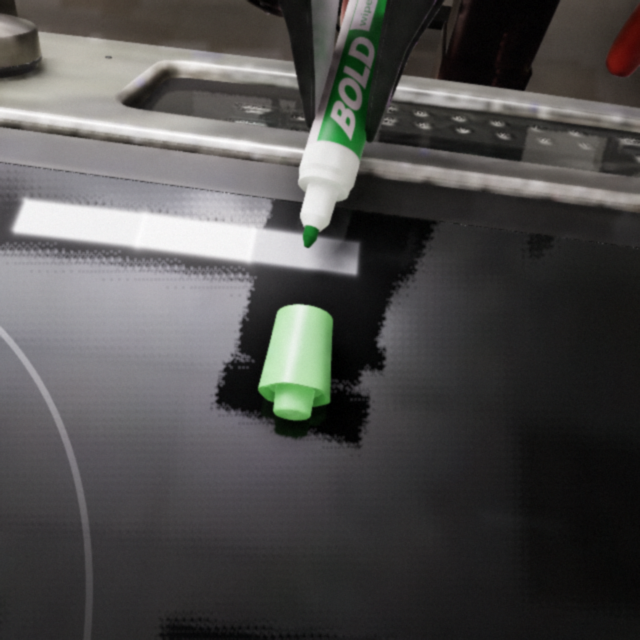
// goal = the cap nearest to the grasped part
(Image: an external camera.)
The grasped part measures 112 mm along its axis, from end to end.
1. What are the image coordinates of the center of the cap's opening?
(304, 317)

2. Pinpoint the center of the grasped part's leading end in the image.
(306, 247)

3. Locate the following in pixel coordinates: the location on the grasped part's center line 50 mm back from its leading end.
(348, 101)

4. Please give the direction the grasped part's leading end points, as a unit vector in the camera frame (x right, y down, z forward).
[-0.25, 0.95, -0.20]

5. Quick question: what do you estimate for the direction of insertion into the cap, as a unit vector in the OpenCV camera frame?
[-0.11, 0.89, -0.44]

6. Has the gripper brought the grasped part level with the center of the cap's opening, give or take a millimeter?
No

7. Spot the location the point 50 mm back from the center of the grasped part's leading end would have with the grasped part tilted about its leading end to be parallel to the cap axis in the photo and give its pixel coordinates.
(324, 122)

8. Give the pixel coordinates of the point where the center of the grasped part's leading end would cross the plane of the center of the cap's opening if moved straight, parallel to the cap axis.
(296, 318)

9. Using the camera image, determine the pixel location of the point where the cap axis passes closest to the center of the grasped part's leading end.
(314, 246)

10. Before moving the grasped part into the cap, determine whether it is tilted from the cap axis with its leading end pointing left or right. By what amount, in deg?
Left, 8°

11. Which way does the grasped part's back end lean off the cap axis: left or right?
Right

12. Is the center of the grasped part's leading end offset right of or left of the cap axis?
Left

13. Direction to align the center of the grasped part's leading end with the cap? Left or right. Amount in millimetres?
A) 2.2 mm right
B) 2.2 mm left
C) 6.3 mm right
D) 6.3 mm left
A

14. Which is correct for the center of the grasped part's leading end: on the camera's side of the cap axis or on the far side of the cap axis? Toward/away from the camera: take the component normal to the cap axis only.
Far side

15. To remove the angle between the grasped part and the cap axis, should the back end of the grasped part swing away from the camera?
Yes

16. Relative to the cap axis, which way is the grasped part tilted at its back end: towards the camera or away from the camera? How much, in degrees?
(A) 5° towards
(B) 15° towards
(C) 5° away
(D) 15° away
B

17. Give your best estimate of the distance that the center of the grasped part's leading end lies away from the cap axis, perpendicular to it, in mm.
2.5 mm
